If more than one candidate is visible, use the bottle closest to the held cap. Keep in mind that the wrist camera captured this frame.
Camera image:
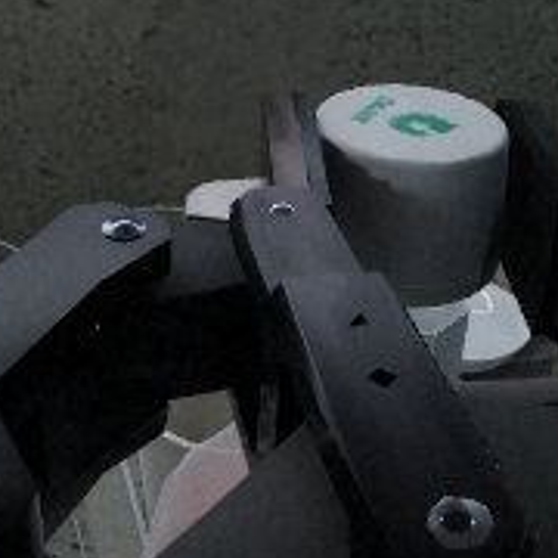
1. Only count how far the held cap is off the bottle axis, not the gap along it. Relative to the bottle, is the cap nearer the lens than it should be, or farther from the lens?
Nearer

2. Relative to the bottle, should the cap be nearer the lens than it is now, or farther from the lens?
Farther
